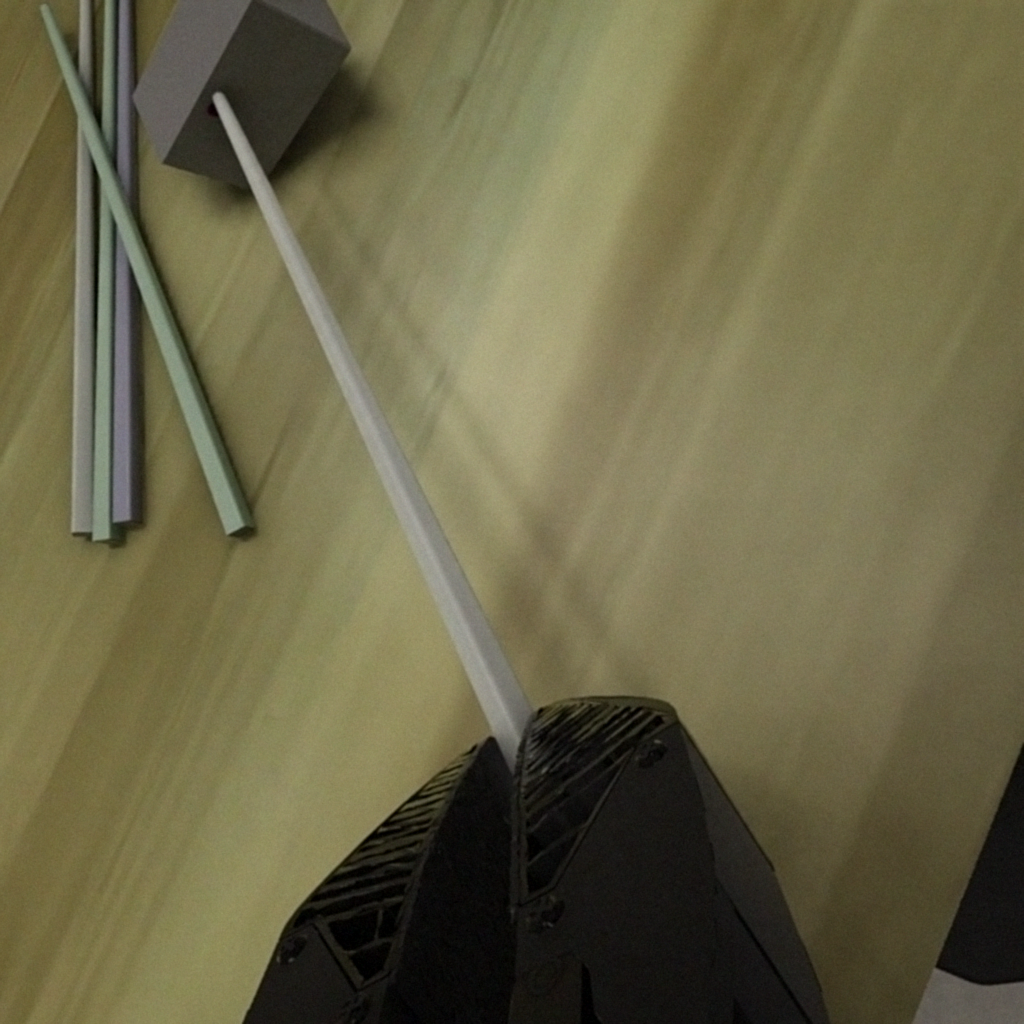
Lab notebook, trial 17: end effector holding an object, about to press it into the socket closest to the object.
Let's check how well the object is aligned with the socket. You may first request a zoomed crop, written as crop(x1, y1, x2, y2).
crop(160, 40, 270, 150)
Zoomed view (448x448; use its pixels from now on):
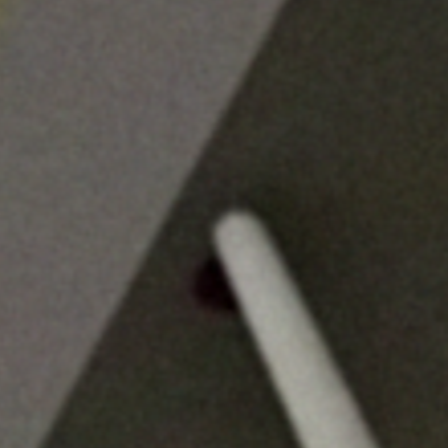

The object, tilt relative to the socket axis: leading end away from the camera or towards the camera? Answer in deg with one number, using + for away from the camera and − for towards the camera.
10

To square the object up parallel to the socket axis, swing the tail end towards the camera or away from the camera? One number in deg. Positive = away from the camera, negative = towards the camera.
10

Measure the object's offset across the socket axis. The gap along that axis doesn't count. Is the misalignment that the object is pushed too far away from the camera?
No

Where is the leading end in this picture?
(238, 230)

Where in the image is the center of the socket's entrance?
(227, 283)

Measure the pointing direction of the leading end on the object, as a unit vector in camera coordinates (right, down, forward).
[-0.43, -0.80, 0.42]

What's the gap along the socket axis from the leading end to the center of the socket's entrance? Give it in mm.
1.4 mm

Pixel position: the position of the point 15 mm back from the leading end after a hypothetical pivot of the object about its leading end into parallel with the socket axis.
(303, 371)

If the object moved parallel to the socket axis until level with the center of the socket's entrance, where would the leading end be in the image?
(231, 217)
